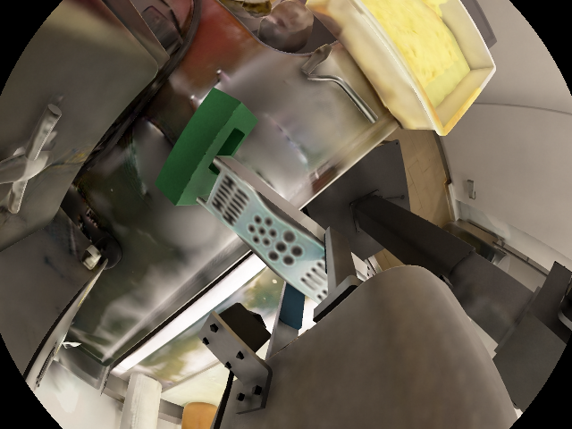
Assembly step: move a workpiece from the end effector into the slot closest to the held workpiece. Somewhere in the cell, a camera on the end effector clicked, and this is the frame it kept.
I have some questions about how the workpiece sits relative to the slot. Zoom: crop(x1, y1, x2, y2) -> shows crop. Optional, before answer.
crop(100, 90, 370, 360)
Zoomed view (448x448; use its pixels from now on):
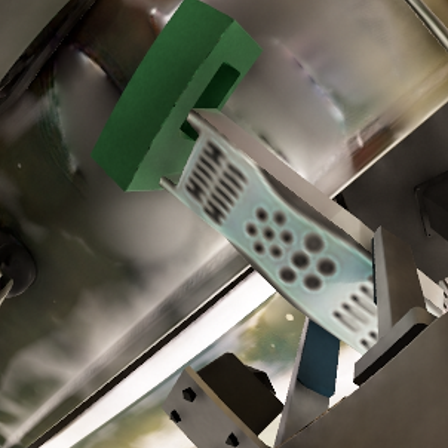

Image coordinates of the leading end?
(185, 146)

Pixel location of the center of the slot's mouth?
(208, 103)

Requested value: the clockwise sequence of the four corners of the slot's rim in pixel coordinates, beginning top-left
(224, 59), (241, 72), (195, 141), (173, 137)

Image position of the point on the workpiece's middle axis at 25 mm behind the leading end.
(213, 170)

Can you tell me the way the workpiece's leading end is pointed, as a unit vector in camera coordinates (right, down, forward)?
[-0.77, -0.62, 0.13]

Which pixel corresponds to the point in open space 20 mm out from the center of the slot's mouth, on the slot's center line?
(230, 119)

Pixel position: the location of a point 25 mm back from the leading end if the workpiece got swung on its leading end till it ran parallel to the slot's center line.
(214, 170)

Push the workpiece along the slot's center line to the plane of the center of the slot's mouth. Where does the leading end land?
(175, 137)

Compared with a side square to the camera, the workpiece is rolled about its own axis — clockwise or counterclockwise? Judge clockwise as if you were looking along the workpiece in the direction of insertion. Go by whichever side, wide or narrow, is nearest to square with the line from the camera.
counterclockwise

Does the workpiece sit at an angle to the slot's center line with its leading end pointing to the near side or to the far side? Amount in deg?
0 degrees

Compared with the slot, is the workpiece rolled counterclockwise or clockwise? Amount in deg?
15 degrees counterclockwise

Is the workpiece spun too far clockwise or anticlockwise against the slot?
anticlockwise

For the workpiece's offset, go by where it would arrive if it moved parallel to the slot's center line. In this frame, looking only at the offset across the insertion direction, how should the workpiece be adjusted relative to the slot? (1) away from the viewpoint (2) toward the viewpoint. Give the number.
1
